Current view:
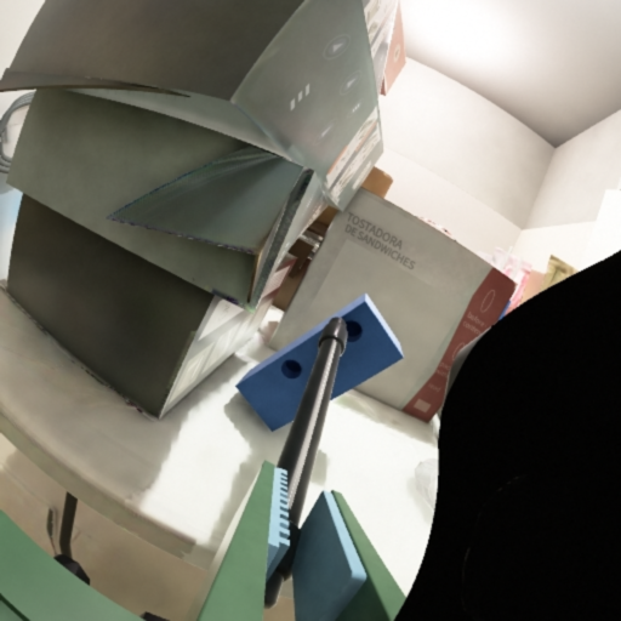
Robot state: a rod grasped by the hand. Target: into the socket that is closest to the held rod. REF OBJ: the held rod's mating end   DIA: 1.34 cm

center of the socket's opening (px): (351, 331)
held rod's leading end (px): (337, 324)
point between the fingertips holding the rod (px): (286, 509)
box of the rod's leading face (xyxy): [328, 316, 346, 332]
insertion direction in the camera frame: [0.18, -0.21, 0.96]

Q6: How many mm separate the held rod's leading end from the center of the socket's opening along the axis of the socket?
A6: Can't tell exactly from this far: roughly 0 to 8 mm. A closer look would help.
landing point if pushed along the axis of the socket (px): (337, 324)

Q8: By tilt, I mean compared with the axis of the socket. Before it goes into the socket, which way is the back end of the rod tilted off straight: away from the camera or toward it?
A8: The back end is tilted 7.2° away from the camera.

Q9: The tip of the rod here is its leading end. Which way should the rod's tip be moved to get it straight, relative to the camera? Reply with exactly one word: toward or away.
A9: away

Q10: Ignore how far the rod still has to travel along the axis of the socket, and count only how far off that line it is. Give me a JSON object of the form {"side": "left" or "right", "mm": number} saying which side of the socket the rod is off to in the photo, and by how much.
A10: {"side": "left", "mm": 11}

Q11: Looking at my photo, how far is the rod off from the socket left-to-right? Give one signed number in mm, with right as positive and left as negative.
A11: -11 mm

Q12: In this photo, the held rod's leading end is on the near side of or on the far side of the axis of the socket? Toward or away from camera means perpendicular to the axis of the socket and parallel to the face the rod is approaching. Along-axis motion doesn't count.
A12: near side

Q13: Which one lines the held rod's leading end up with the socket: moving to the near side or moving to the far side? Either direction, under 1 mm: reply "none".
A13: far side
